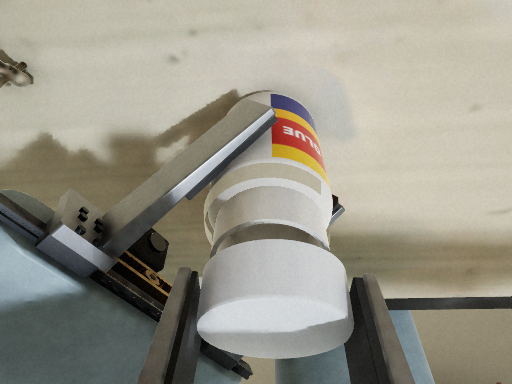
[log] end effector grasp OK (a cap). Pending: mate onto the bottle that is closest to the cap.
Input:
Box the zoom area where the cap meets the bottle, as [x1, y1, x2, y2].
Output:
[150, 160, 360, 370]
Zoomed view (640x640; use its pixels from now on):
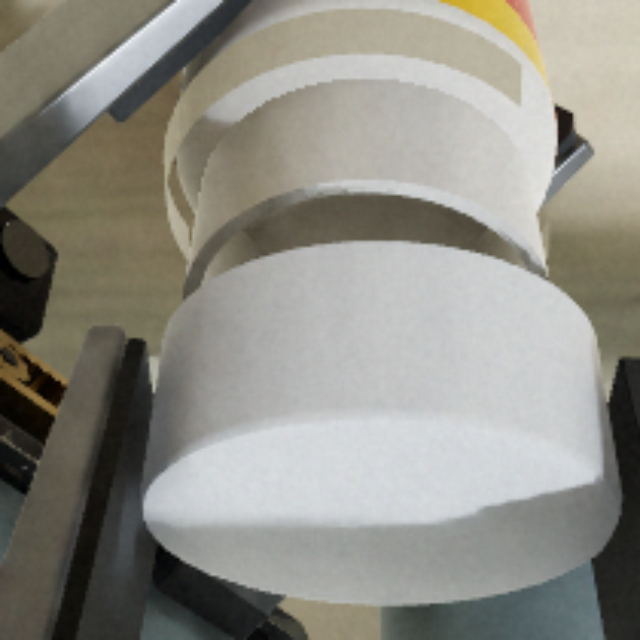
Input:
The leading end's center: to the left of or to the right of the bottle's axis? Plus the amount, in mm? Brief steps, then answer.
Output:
Leading end at (377, 365), bottle at (365, 315)
Gap along the axis ≈ 7.0 mm
Pushed straight on, it lands at (377, 320)
Its miss has a component of 11.4 px to the right
Scale that way ≈ 7.91 px/mm
Offset = 11.4 / 7.91 = 1.4 mm
So: right, 1.4 mm
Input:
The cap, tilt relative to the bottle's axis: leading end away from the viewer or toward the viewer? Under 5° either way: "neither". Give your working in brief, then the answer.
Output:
Leading end at (377, 365)
10 mm back along its center line: (378, 444)
If it were straight, that would be at (378, 437)
The difference has a component of 7.3 px away from the viewer
At about 5.02 px/mm, that's 7.3 / 5.02 = 1.5 mm
Its rear end leans asin(1.5 / 10) = 9° that way, so its leading end points toward the viewer
So: toward
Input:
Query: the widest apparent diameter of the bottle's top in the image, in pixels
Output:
371 px
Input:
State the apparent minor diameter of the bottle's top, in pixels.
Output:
242 px
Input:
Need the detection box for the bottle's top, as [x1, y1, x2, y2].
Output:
[183, 180, 553, 423]
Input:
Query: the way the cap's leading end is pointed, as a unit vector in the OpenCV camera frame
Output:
[0.03, -0.73, 0.68]
